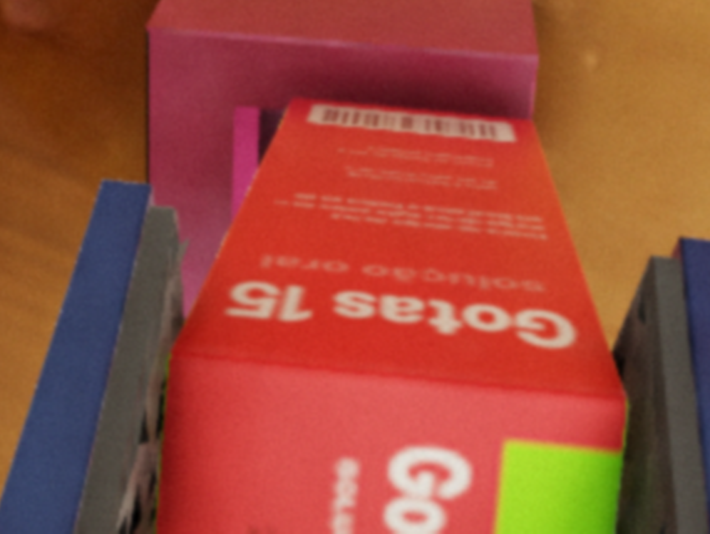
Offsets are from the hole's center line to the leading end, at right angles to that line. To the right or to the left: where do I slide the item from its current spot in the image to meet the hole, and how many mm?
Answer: To the left, 7.2 mm

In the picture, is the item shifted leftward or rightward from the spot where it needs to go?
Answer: It's shifted rightward.

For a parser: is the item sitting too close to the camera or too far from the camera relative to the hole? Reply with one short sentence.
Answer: It is too close to the camera.

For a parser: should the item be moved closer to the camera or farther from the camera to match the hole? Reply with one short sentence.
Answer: It should be moved farther from the camera.

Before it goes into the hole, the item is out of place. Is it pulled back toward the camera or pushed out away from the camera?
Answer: Pulled back

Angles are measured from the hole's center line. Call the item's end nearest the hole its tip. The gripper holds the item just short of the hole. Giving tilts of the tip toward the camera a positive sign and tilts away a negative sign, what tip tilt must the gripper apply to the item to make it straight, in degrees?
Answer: +14°

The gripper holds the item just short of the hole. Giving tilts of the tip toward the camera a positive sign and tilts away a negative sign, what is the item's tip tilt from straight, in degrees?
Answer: -14°

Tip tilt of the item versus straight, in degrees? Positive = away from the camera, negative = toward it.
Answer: +14°
